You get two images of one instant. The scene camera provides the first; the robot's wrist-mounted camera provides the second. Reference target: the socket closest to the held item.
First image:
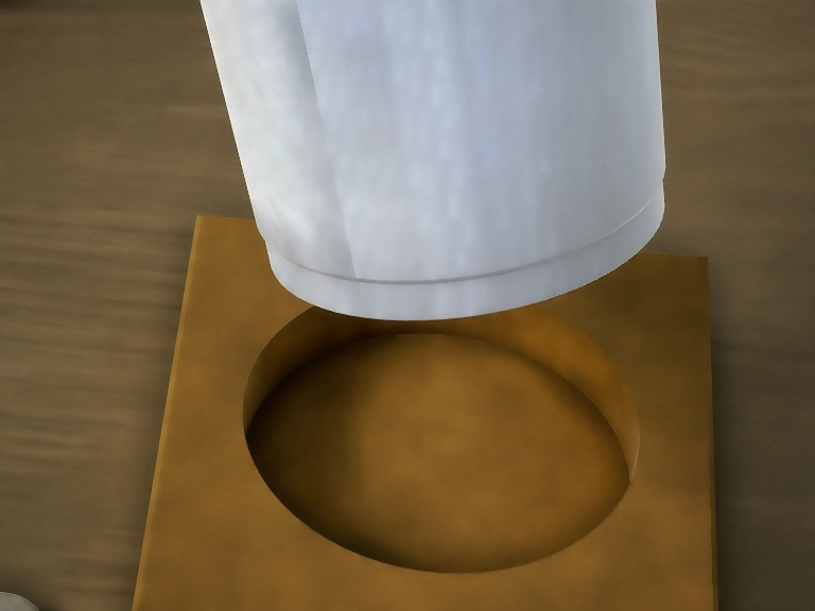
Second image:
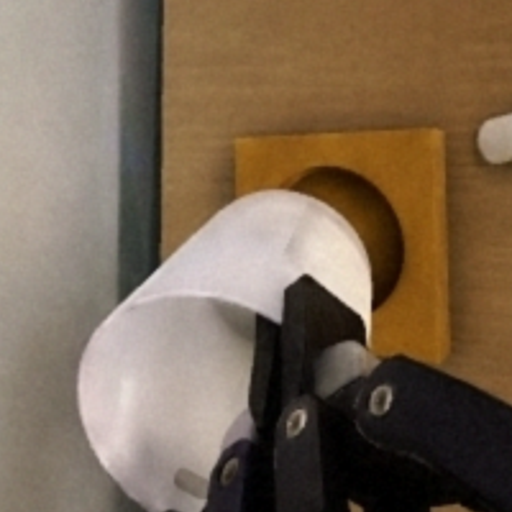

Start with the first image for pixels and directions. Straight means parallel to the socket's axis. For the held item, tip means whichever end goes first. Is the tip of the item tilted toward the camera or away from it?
toward
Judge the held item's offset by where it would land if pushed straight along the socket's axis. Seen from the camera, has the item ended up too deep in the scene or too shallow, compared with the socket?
Too deep
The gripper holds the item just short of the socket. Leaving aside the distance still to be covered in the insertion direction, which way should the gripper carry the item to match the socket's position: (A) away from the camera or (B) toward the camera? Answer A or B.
B
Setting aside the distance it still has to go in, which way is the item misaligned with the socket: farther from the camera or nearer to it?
Farther
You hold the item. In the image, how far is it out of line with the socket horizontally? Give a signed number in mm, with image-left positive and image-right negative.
-0.9 mm
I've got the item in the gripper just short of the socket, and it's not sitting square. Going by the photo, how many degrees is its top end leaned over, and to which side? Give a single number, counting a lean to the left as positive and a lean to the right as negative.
14°
